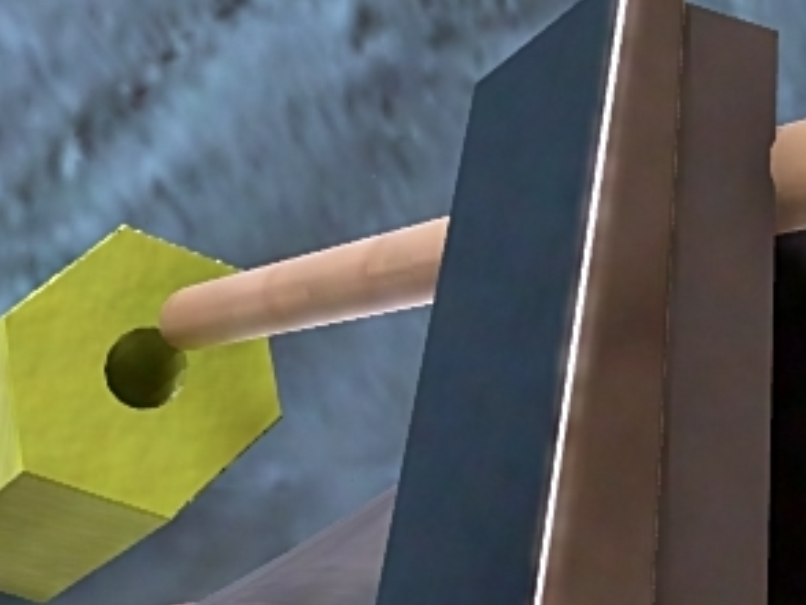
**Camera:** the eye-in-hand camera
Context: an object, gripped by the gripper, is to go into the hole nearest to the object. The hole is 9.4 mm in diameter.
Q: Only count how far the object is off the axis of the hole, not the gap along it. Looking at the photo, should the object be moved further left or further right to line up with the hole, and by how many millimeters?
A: Further left, 1.5 mm

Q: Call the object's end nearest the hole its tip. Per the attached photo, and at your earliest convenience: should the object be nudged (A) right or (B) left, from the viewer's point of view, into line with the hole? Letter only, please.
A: B

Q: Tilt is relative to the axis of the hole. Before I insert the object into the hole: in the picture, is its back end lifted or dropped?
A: Dropped

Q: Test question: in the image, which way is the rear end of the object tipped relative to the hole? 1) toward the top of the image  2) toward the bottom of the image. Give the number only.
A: 2

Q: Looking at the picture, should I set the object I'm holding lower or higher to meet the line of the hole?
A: lower

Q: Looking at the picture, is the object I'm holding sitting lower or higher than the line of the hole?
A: higher
